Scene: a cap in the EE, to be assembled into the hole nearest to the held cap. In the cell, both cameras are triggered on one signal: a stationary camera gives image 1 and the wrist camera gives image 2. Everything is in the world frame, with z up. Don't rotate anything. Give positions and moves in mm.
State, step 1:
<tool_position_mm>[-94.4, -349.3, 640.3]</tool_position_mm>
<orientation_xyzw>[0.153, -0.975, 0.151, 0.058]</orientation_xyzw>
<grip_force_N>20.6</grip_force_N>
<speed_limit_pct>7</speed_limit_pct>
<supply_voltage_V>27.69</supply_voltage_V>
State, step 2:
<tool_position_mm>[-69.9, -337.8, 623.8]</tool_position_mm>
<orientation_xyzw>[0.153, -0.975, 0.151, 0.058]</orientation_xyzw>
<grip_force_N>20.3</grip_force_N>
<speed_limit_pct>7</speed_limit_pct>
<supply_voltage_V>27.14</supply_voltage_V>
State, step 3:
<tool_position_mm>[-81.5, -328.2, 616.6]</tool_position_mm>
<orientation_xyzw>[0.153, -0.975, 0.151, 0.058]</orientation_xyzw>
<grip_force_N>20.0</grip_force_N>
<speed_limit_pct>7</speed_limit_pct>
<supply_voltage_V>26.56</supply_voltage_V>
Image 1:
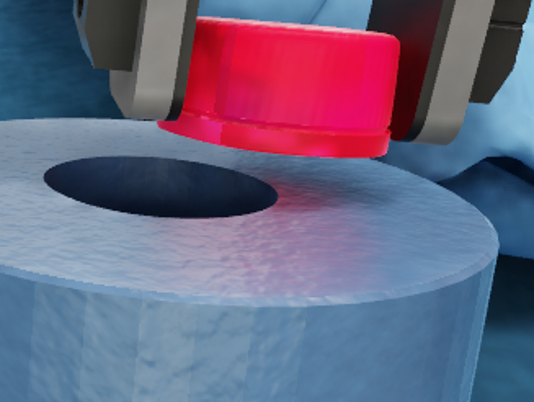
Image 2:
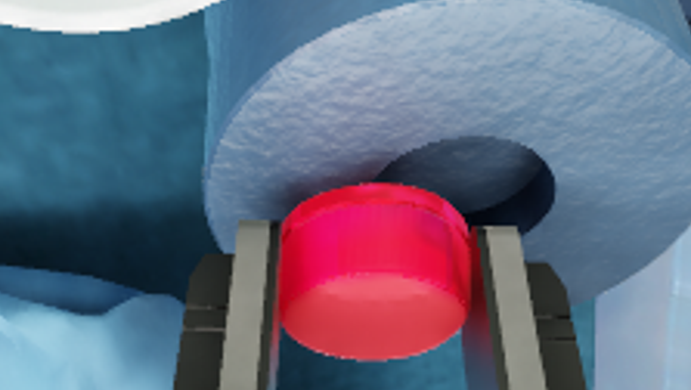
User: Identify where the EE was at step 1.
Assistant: [-94.4, -349.3, 640.3]
